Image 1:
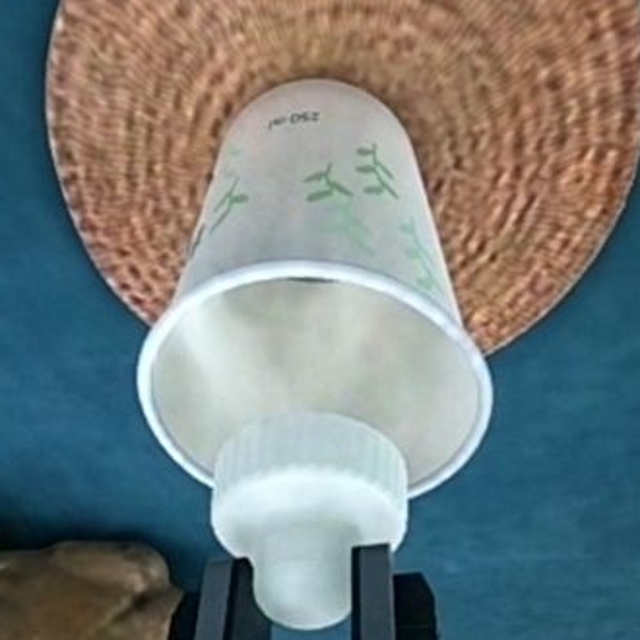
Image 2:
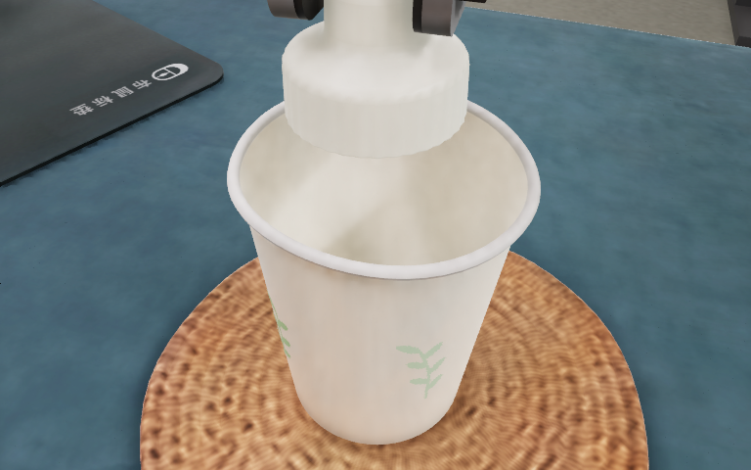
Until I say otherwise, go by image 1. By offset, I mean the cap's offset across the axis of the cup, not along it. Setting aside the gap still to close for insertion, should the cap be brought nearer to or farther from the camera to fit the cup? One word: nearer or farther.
nearer

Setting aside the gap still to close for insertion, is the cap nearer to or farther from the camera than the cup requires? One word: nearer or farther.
farther

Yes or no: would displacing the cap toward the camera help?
Yes

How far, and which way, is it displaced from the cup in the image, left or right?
1 mm left

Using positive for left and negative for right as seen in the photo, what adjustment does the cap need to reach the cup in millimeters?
-1 mm

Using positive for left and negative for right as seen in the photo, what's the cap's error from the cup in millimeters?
+1 mm
